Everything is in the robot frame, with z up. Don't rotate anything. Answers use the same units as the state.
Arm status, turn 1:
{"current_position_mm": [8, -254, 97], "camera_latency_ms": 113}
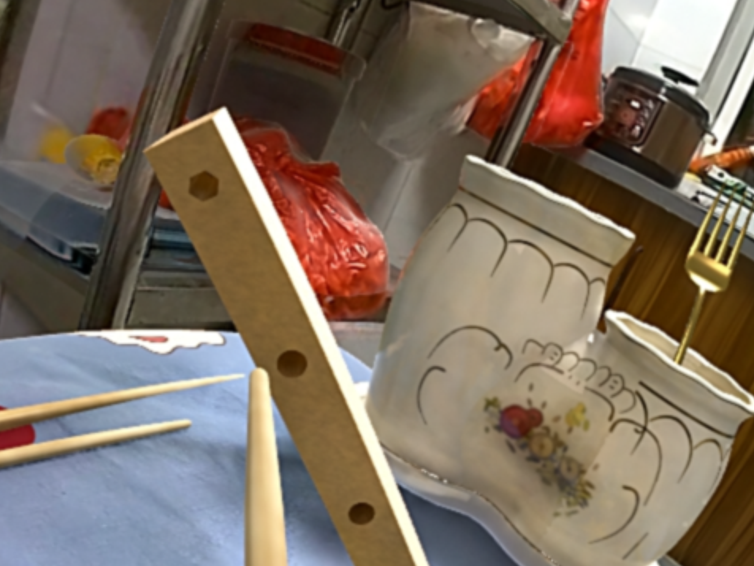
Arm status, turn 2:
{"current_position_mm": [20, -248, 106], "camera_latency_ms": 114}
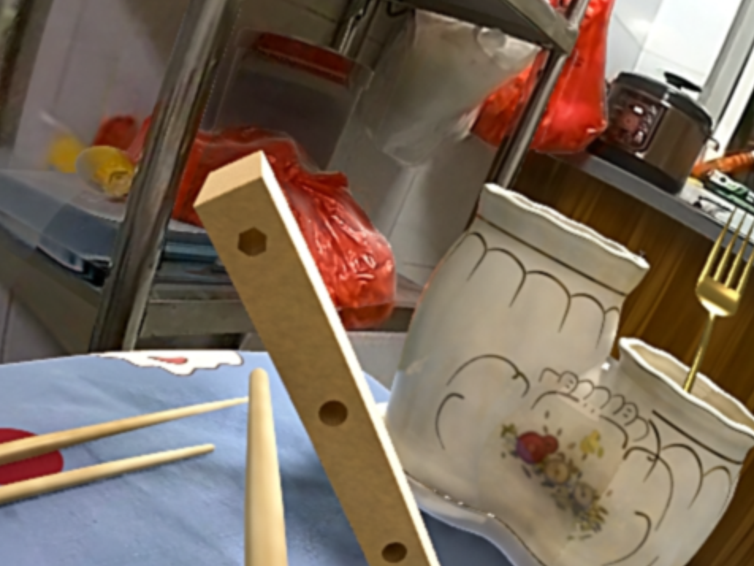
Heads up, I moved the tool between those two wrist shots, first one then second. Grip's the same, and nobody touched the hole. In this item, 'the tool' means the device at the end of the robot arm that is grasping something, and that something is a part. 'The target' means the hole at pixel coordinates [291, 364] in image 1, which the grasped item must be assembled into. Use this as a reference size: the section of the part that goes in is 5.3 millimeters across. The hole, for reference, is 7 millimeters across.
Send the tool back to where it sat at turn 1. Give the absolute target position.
[8, -254, 97]
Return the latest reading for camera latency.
114 ms
